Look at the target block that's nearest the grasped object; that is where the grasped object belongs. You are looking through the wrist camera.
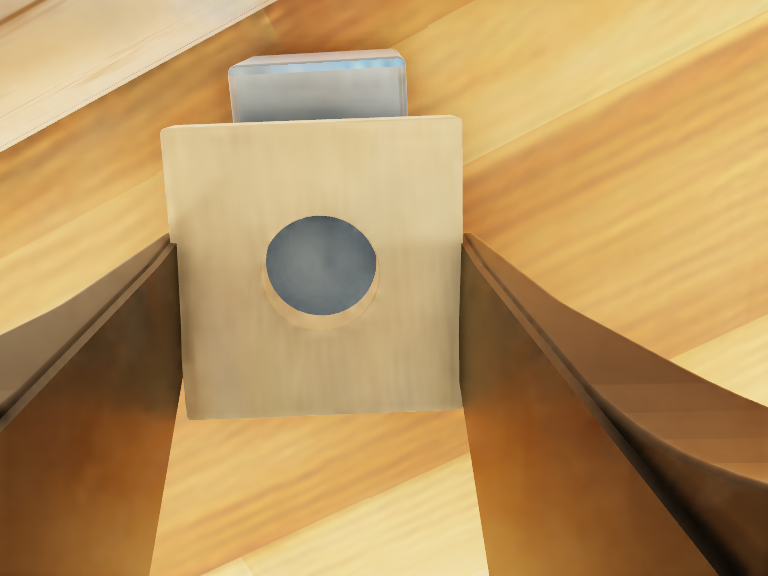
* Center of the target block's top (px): (329, 239)

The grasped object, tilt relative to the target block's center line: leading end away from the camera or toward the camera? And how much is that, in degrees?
Away, 5°

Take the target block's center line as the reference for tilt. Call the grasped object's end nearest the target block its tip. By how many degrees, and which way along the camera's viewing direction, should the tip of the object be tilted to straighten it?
5° toward the camera

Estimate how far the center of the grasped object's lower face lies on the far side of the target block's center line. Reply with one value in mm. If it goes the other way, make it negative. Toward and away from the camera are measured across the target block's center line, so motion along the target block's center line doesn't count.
-0.2
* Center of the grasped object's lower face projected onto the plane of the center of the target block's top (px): (324, 237)
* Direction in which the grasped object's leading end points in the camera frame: [-0.06, -0.24, 0.97]

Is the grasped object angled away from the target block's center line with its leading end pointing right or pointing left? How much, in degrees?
Left, 1°
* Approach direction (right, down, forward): [-0.03, -0.32, 0.95]
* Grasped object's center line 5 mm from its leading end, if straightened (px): (318, 272)
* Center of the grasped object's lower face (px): (320, 262)
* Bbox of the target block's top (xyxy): [224, 56, 420, 400]
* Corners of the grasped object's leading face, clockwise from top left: (171, 122), (454, 114), (455, 389), (195, 401)
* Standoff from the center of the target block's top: 14.9 mm

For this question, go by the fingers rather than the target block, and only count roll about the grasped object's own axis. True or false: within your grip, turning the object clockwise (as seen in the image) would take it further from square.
False
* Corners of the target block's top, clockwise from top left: (224, 66), (405, 56), (420, 390), (262, 400)
